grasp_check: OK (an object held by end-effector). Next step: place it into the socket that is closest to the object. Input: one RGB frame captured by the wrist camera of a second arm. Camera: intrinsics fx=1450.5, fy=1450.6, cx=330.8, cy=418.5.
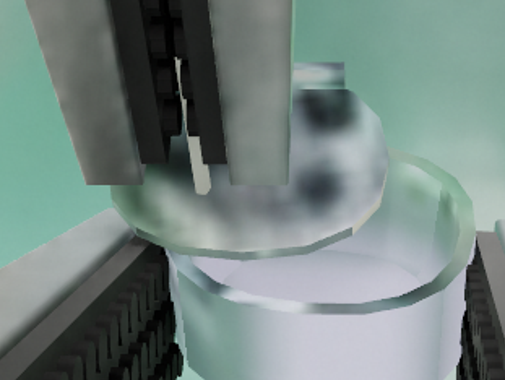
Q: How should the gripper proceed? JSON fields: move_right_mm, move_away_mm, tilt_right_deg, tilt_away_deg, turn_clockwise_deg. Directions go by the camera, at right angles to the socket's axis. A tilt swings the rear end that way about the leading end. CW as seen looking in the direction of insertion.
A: {"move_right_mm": 5.9, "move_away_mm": -2.8, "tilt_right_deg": 2, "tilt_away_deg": 10, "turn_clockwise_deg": 0}
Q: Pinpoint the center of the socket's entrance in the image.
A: (319, 223)
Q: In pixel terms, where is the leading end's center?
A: (248, 166)
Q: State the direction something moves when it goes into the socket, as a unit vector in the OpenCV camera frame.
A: [0.00, 0.66, 0.75]
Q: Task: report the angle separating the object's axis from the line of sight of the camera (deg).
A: 41
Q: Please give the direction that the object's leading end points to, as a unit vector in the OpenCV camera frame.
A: [0.02, 0.51, 0.86]
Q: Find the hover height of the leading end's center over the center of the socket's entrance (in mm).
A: 4.2
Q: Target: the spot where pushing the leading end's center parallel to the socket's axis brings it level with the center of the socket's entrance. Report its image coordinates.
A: (250, 204)
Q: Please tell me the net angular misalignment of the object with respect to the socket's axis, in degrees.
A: 11
